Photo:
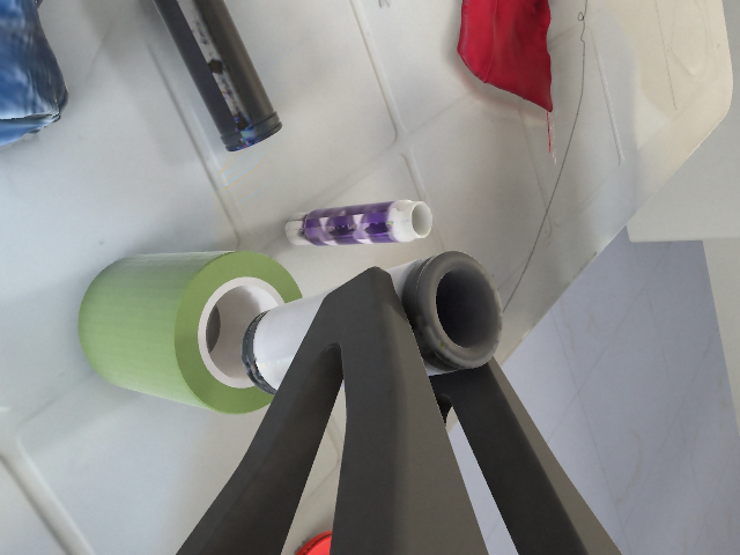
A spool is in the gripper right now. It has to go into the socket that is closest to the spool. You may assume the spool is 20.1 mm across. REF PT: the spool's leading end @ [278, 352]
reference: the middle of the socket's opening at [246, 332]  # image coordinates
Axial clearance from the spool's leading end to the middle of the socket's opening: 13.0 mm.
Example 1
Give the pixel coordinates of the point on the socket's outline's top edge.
[253, 285]
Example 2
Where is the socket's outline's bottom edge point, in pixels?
[240, 379]
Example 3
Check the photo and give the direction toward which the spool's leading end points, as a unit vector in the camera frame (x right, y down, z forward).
[-0.64, 0.21, 0.74]
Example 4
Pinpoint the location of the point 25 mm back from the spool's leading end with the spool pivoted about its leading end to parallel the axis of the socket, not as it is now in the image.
[355, 362]
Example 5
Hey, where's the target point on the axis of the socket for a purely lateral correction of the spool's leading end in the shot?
[280, 335]
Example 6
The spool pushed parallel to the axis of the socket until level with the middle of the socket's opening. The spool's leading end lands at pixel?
[245, 347]
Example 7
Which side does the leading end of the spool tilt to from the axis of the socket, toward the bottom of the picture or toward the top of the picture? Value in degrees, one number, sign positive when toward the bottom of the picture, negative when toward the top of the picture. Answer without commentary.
+11
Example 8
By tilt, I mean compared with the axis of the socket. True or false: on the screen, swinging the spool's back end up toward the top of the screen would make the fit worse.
True
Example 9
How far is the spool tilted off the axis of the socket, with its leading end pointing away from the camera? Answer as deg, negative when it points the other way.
+7
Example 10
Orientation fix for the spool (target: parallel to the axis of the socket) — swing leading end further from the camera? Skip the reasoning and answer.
No
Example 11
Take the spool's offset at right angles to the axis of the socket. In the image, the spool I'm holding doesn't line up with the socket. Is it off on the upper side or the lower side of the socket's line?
lower
